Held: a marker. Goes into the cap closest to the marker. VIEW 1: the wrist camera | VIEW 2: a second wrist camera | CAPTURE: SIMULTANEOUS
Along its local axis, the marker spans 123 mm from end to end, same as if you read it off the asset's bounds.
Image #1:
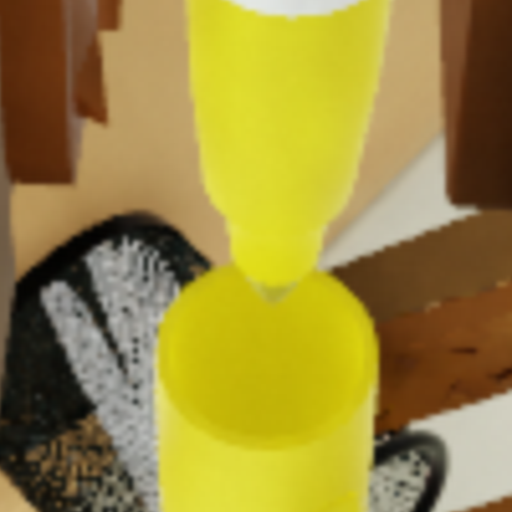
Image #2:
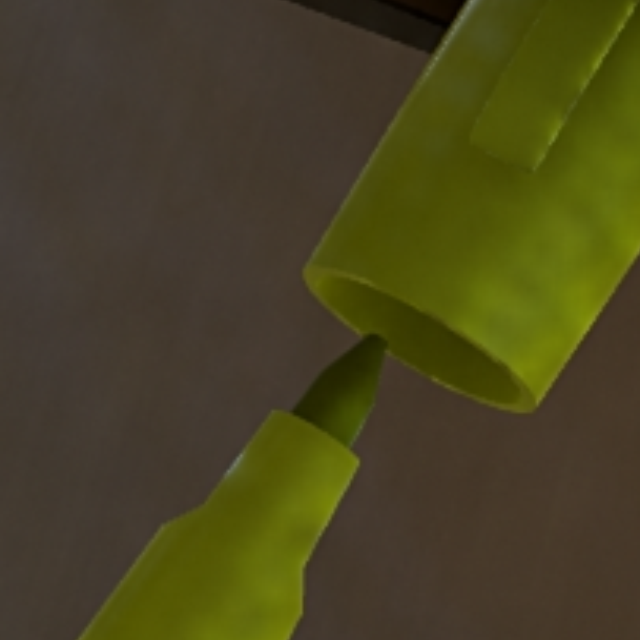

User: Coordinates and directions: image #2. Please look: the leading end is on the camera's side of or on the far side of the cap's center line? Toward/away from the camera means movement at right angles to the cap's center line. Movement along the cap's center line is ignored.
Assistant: Far side
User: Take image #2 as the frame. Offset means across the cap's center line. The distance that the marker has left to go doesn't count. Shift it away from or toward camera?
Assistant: Toward
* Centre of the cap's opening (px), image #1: (266, 352)
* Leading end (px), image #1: (272, 297)
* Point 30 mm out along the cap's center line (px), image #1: (273, 47)
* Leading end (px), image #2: (379, 338)
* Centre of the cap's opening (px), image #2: (418, 340)
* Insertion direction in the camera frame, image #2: [0.53, -0.85, -0.01]
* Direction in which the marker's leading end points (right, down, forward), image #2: [0.54, -0.84, 0.02]
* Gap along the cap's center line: 0.2 mm
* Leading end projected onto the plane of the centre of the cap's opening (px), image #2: (381, 334)
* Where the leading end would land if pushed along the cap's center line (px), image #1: (272, 298)
